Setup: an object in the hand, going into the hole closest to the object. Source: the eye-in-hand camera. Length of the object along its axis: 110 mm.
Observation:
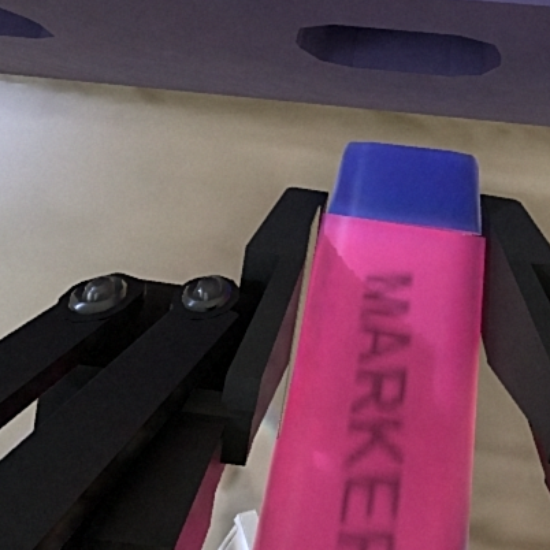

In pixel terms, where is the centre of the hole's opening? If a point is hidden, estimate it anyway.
[398, 53]
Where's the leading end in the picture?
[411, 153]
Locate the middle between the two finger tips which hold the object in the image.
[398, 234]
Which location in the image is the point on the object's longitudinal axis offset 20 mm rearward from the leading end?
[396, 289]
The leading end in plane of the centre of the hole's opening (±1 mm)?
No
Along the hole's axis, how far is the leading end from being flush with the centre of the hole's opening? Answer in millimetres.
11.3 mm
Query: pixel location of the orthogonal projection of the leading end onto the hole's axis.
[388, 133]
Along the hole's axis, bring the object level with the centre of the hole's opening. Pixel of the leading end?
[417, 90]
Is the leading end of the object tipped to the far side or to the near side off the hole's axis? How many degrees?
4° to the far side
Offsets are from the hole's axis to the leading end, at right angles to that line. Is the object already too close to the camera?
No
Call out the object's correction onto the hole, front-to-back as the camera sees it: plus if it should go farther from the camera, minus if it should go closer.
-18.8 mm
